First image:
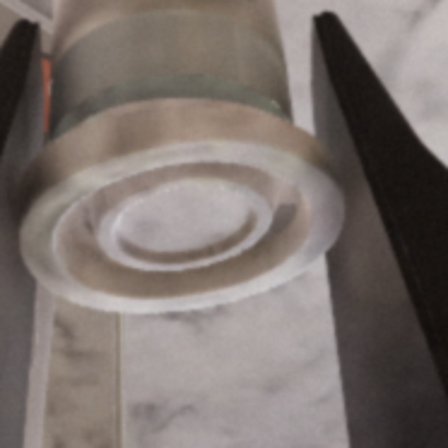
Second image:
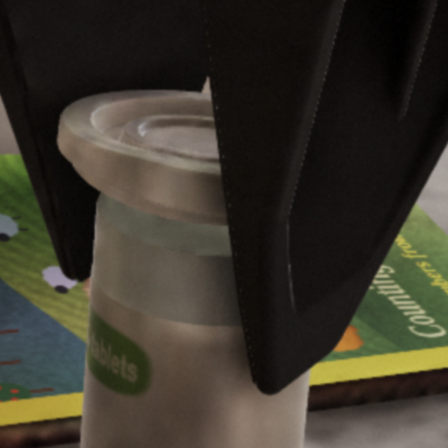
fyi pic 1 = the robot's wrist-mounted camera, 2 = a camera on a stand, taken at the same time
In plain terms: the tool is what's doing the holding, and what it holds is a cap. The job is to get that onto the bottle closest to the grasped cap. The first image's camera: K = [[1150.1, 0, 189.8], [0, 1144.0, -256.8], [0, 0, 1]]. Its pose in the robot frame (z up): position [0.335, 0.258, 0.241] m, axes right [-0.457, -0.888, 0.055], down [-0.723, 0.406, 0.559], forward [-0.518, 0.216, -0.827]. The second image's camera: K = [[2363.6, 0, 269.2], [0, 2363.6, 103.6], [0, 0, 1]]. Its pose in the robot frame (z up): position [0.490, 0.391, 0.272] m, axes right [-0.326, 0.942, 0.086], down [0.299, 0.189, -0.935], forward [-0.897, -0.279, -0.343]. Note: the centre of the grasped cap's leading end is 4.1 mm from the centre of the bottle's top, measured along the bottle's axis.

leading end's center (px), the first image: [179, 177]
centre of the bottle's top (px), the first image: [172, 157]
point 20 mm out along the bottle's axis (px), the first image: [181, 332]
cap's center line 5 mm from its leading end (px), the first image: [180, 220]
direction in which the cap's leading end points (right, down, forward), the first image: [-0.03, -0.60, 0.80]
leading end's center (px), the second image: [198, 179]
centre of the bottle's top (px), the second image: [211, 208]
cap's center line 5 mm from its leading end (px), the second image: [203, 141]
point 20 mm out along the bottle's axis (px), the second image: [224, 55]
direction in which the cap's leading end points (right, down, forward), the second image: [-0.14, 0.93, 0.33]
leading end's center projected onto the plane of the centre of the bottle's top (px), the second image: [195, 211]
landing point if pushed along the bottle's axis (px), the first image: [177, 145]
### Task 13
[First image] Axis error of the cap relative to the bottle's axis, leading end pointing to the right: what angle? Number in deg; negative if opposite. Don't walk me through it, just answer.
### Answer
2
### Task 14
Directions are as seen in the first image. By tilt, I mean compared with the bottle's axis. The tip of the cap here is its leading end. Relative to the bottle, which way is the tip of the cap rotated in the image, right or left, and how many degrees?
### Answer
Right, 2 degrees
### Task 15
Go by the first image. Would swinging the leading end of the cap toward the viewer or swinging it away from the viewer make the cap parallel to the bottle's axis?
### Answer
away
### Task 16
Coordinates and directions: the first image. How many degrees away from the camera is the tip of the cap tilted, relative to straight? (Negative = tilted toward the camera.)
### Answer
-3°
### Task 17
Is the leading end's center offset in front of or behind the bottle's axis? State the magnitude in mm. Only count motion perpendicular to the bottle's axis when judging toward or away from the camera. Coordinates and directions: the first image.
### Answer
in front, 2.1 mm
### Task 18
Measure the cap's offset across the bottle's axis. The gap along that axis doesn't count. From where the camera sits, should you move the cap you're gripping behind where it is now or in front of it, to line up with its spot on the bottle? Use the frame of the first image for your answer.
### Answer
Behind
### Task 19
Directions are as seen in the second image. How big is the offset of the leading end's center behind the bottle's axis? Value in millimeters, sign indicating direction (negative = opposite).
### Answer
-1.1
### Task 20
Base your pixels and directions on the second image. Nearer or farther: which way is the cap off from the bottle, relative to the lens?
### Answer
Nearer
